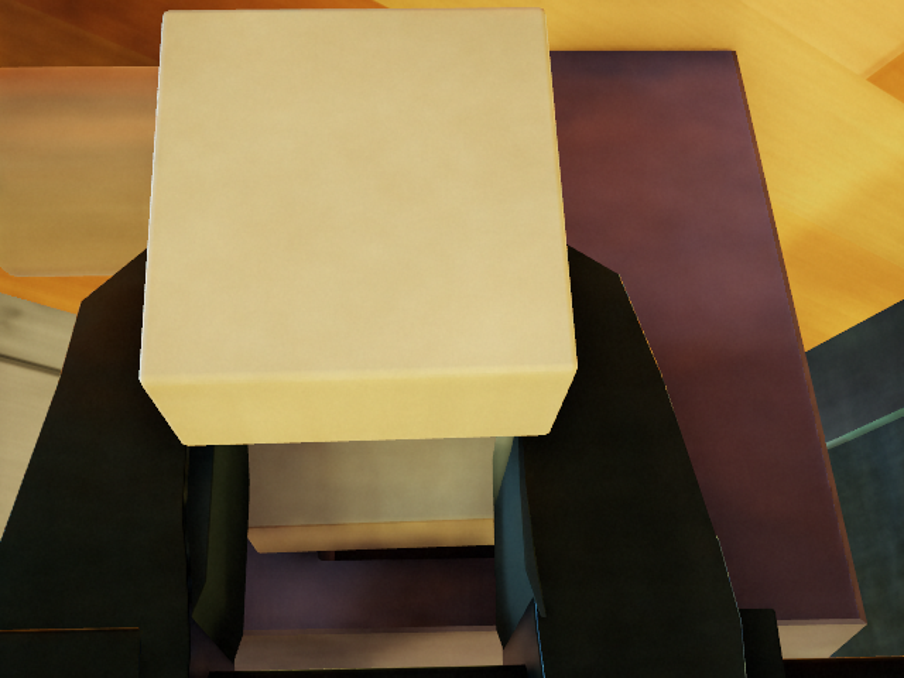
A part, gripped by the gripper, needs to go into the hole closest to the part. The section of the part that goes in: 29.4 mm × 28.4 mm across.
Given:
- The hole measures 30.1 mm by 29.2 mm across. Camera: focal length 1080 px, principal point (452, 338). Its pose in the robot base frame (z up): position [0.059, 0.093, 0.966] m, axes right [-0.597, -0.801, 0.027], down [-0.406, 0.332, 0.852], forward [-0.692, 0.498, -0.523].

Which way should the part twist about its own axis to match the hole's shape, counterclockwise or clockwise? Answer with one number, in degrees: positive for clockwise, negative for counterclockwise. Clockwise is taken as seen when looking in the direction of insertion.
1
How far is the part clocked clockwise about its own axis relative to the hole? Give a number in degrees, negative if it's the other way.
-1
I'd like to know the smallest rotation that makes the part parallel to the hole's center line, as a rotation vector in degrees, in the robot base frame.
[6, 8, 1]
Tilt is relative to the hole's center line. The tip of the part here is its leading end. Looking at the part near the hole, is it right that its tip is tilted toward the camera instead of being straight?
No
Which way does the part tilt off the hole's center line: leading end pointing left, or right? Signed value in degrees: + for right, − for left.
-1
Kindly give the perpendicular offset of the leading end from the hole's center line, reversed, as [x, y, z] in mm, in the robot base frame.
[-4.7, -6.0, -0.1]
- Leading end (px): (377, 429)
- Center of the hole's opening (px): (439, 443)
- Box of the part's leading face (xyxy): [257, 315, 501, 554]
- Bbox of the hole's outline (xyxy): [317, 339, 565, 560]
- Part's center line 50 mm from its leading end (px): (363, 249)
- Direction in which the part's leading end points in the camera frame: [-0.04, 0.36, 0.93]
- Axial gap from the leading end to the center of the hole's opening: 4.3 mm
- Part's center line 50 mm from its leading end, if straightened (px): (354, 154)
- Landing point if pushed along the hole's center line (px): (378, 445)
